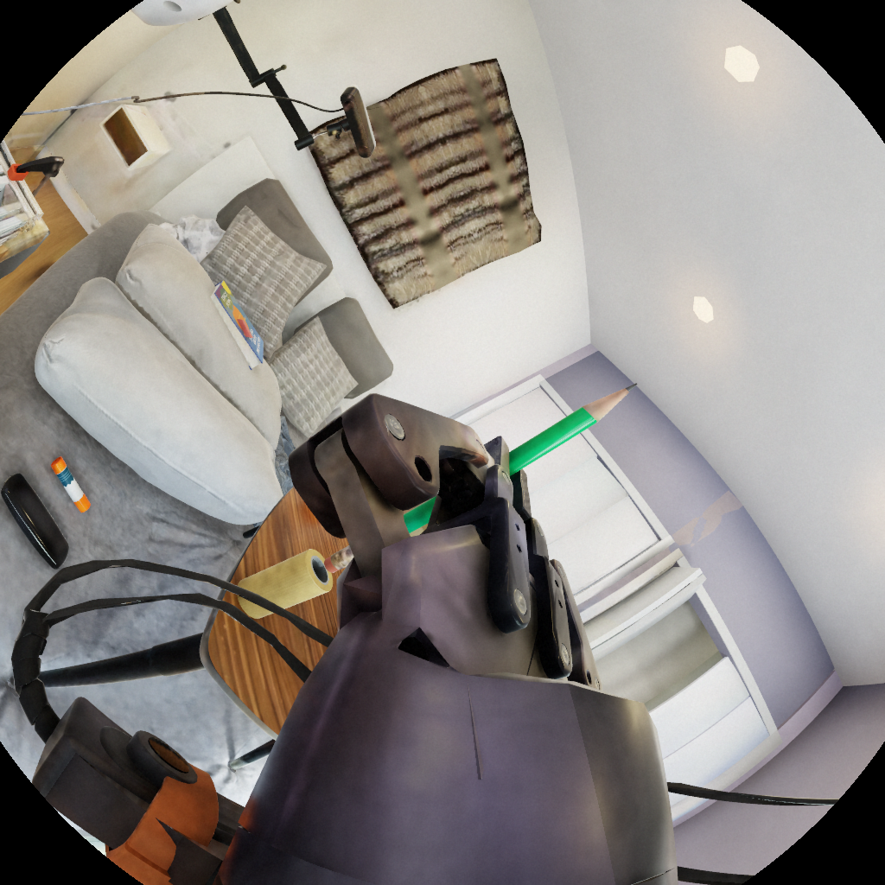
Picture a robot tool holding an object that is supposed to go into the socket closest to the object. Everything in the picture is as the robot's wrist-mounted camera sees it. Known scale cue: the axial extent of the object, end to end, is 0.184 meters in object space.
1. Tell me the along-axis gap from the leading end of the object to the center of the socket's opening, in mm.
6.1
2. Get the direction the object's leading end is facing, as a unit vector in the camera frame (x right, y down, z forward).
[-0.82, 0.53, 0.23]
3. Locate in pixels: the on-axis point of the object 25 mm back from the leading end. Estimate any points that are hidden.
[360, 548]
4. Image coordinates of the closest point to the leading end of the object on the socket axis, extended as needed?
[328, 566]
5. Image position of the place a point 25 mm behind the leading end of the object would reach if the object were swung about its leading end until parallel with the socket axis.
[366, 549]
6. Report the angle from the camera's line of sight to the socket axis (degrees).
63
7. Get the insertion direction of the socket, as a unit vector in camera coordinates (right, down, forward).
[-0.89, 0.45, 0.02]
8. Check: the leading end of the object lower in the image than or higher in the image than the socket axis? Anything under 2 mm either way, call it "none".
none
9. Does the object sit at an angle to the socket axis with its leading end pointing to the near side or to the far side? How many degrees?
13 deg to the far side
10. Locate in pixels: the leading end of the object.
[328, 566]
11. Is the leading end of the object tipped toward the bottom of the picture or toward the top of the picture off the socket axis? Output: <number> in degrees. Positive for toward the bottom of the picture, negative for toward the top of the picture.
4
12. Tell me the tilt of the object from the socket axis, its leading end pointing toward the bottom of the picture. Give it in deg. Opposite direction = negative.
4
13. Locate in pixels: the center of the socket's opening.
[319, 570]
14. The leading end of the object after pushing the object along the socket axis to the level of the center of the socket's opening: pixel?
[320, 570]
